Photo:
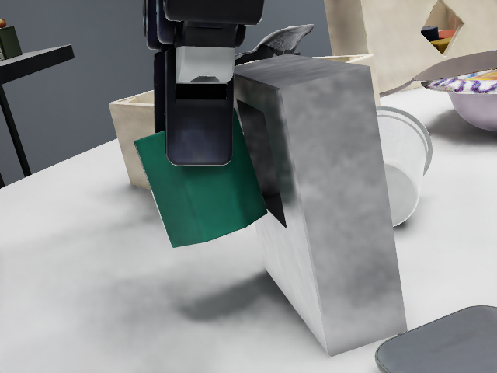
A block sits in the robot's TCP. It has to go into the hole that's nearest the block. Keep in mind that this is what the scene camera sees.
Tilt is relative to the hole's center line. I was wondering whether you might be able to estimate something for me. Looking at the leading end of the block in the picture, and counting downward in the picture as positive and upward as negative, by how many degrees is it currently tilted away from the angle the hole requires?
-3°
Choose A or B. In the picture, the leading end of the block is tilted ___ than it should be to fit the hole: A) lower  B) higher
B
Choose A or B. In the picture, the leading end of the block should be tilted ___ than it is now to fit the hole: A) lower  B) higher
A
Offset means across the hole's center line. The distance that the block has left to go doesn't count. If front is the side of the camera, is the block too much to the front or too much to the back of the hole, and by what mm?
Too much to the back, 9.0 mm.
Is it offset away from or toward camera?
Away
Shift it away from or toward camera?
Toward
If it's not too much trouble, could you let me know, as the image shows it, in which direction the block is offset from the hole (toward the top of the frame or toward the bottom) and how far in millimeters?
Toward the top of the frame, 1.3 mm
